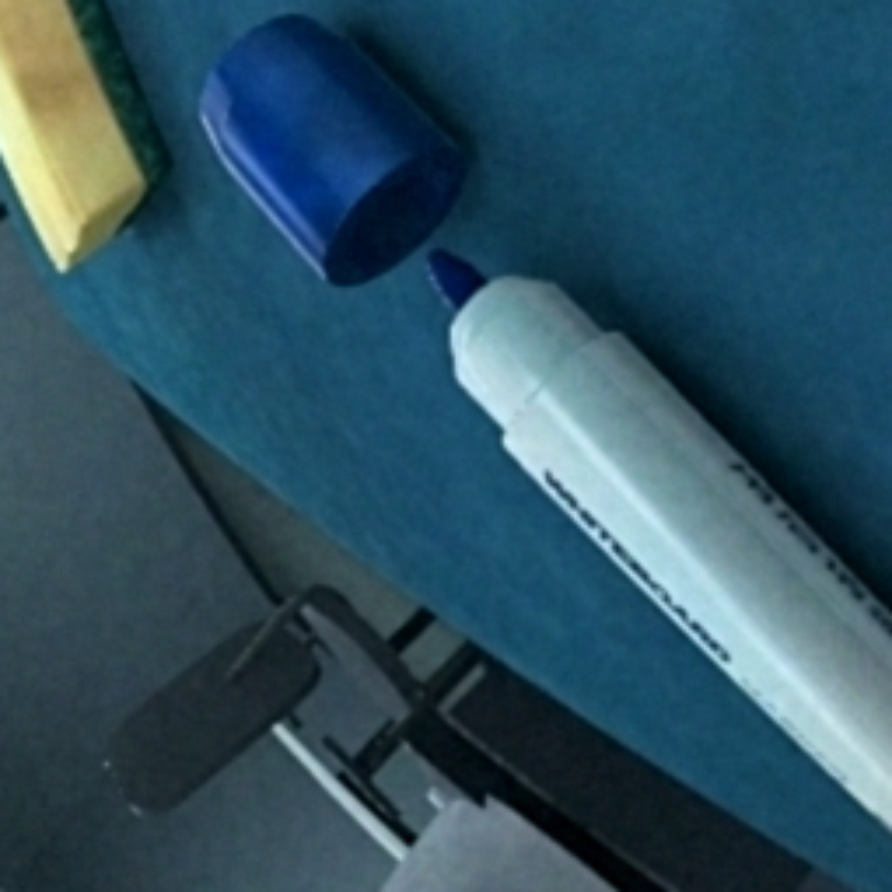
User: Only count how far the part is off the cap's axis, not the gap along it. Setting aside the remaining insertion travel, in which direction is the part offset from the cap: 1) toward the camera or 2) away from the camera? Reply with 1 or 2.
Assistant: 1
